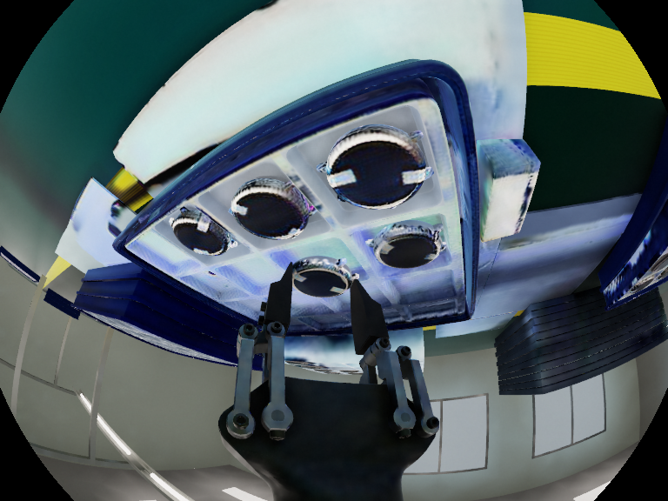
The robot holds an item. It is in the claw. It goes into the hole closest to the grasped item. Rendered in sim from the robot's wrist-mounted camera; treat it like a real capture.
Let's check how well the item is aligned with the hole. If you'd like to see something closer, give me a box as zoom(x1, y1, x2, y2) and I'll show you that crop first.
zoom(210, 180, 420, 390)
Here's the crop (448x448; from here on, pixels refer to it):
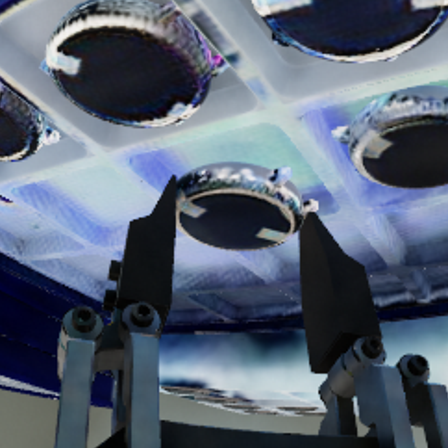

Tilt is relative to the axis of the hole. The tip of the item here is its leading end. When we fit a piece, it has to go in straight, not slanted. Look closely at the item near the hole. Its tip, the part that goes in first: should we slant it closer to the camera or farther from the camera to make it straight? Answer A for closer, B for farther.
A

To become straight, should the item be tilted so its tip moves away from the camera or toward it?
It should be tilted so its tip moves toward the camera.
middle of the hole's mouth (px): (236, 188)
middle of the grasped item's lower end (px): (237, 194)
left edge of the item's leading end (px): (177, 188)
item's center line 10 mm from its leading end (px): (235, 219)
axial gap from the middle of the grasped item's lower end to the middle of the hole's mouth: 2.2 mm
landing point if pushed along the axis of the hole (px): (238, 188)
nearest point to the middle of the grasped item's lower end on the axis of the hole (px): (236, 193)
